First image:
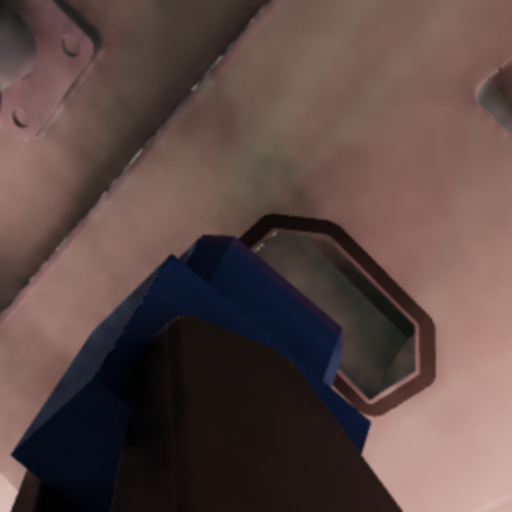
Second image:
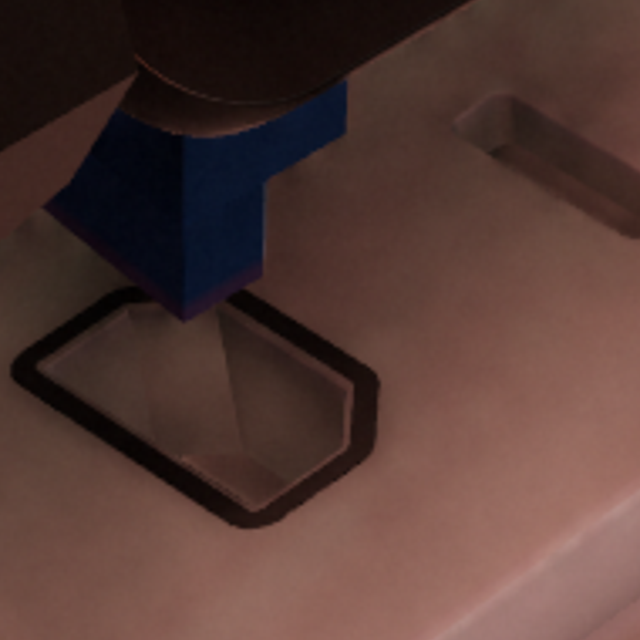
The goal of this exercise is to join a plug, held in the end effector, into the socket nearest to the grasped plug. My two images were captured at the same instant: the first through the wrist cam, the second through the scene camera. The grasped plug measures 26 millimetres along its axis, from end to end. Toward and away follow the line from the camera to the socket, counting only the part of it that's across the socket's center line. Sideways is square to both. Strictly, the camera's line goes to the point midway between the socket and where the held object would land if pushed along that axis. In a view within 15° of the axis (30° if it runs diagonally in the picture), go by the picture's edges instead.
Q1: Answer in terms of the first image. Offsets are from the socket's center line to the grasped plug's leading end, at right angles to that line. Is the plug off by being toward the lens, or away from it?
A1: Toward the lens, 2.3 mm.
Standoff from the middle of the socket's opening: 9.1 mm
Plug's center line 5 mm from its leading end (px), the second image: [142, 150]
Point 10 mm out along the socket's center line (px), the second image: [189, 257]
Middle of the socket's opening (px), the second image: [214, 389]
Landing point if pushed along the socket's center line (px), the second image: [164, 334]
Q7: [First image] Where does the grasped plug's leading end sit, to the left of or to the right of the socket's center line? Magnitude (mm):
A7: Left, 5.6 mm
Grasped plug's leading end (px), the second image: [141, 214]
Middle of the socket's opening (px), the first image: [335, 309]
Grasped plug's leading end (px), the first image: [260, 305]
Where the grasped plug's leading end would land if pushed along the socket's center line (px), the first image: [300, 258]
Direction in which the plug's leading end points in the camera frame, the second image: [-0.05, 0.73, 0.68]
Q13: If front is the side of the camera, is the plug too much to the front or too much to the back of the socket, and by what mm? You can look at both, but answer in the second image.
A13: Too much to the back, 5.6 mm.
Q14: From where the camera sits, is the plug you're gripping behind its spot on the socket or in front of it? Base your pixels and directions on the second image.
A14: Behind
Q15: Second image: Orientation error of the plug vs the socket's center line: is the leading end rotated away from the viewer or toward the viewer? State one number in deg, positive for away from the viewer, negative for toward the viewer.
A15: 5
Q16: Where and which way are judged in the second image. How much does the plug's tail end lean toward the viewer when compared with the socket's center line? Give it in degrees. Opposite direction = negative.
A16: 5
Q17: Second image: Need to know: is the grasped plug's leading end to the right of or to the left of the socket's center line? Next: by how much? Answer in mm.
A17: Left, 2.2 mm
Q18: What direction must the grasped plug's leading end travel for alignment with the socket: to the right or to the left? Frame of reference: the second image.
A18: Right
